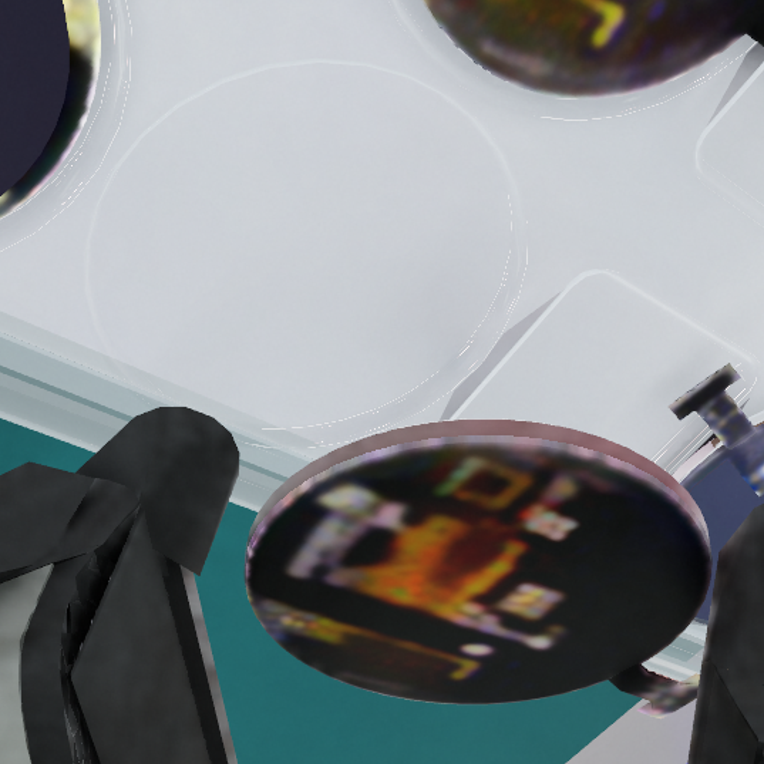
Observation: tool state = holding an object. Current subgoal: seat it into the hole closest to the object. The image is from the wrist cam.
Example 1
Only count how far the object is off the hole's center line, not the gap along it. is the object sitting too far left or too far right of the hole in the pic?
too far right

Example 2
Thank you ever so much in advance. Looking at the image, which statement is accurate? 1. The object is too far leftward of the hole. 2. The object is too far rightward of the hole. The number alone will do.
2

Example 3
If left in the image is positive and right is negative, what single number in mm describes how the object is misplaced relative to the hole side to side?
-6 mm

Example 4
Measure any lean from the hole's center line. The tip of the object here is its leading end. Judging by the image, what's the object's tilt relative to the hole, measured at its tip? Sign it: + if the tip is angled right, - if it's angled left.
16°

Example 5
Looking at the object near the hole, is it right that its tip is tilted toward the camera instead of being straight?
Yes

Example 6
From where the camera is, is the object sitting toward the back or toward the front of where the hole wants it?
back
